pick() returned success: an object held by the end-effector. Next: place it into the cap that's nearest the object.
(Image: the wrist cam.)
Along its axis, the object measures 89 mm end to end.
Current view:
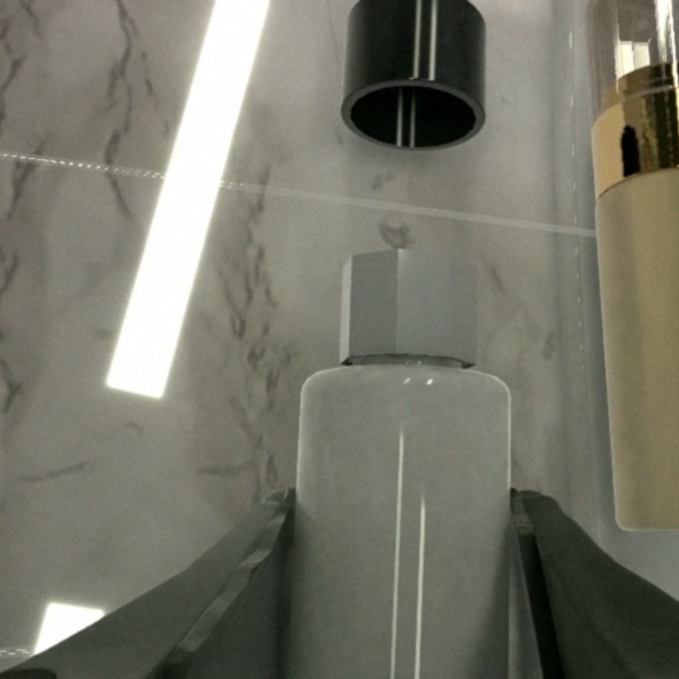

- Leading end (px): (409, 266)
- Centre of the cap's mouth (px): (413, 118)
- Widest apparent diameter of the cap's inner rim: 126 px
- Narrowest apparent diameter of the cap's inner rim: 61 px
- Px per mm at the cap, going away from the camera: 2.5
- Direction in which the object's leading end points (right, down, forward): [0.02, -0.98, 0.17]
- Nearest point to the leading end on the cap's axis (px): (407, 289)
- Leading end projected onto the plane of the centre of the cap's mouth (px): (415, 83)

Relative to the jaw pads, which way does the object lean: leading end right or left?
Right

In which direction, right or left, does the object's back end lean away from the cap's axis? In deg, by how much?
Right, 1 degree

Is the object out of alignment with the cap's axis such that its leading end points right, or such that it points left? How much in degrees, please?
Left, 1 degree

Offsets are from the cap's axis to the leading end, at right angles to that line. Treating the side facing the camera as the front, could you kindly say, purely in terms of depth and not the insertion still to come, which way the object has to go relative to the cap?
Toward the back

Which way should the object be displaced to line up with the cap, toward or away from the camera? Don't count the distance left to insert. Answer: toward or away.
away

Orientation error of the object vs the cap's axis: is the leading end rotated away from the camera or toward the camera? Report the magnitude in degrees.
Toward, 4 degrees

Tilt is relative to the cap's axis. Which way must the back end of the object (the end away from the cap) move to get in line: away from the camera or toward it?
Toward it
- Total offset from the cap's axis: 0.0128 m
